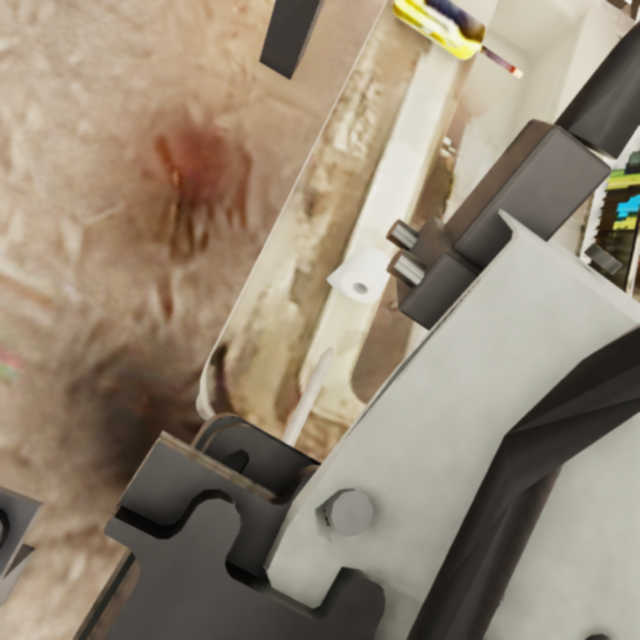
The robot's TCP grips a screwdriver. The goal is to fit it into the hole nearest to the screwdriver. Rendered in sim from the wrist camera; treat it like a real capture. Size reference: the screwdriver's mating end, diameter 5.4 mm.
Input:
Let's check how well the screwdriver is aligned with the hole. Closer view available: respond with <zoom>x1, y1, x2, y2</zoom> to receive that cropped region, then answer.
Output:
<zoom>230, 240, 440, 450</zoom>
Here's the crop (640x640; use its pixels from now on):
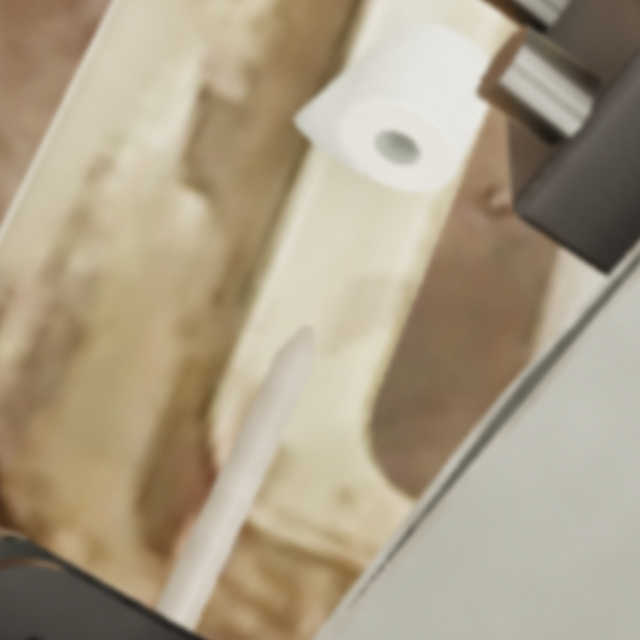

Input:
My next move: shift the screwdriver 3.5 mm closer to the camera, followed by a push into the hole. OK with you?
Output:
Yes. It's already straight, so go ahead.
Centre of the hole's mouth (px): (397, 148)
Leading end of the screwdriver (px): (310, 326)
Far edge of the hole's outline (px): (390, 162)
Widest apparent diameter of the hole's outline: 49 px
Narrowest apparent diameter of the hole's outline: 31 px
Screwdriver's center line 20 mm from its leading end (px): (252, 449)
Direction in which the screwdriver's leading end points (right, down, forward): [0.38, -0.76, 0.53]
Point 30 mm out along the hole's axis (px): (319, 306)
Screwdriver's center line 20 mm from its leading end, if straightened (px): (251, 447)
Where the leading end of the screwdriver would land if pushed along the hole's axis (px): (391, 162)
